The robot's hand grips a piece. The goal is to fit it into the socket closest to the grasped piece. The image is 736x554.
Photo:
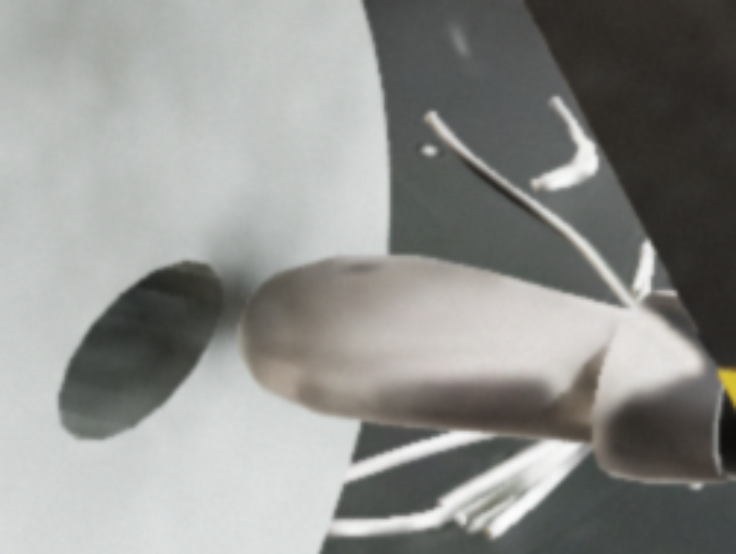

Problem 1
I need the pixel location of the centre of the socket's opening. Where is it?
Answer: (144, 349)
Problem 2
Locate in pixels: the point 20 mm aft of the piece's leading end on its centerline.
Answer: (529, 364)
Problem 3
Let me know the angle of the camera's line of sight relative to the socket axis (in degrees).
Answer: 59 degrees
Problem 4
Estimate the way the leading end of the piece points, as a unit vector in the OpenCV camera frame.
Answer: [-0.90, -0.17, 0.41]
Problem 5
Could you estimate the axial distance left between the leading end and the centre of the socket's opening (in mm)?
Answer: 2.5 mm
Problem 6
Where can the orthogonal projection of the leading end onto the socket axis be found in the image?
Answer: (177, 356)
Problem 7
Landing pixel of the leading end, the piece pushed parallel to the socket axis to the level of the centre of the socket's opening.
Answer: (222, 306)
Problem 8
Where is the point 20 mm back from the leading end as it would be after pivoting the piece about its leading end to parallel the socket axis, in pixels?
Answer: (528, 369)
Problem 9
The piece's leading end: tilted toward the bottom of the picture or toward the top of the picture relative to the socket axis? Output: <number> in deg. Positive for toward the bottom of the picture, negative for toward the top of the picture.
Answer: 1
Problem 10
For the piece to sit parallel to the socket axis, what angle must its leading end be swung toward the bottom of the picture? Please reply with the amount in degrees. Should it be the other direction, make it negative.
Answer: -1
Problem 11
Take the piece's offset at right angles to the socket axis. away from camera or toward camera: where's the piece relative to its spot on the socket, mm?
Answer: away from camera, 8.6 mm
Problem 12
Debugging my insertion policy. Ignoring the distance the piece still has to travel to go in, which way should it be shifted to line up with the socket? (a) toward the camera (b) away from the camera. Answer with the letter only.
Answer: a
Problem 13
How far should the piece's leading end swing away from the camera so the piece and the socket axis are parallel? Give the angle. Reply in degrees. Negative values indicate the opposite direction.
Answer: 0
